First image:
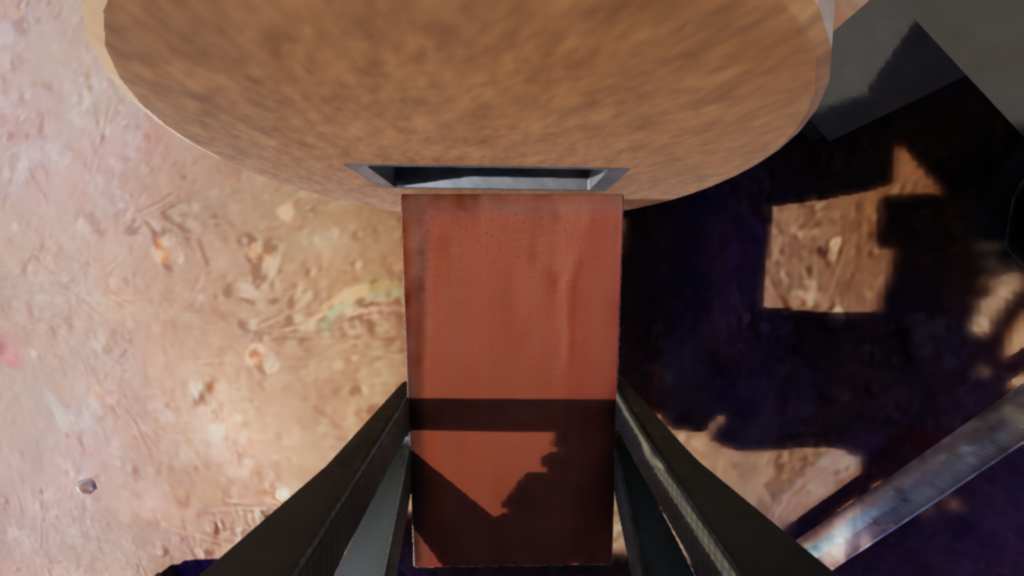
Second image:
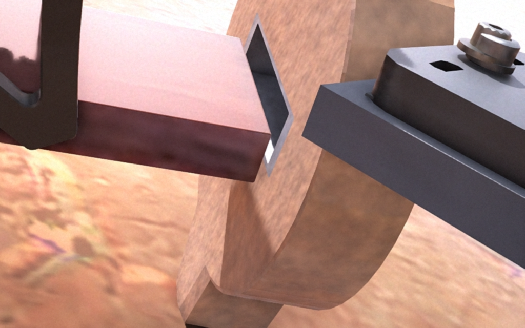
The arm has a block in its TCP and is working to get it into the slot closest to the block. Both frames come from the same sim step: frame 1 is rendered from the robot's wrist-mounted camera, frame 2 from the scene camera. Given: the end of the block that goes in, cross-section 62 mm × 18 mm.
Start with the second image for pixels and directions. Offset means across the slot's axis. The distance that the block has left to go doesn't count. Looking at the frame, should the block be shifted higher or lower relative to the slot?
Higher
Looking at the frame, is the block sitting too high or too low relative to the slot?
Too low
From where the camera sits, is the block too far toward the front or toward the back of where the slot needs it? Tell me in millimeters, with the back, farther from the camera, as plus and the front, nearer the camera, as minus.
-4.0 mm
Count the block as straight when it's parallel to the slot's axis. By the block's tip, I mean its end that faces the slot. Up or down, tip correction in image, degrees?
Down 3°
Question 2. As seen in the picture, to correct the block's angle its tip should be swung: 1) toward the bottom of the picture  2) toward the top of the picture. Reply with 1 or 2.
1
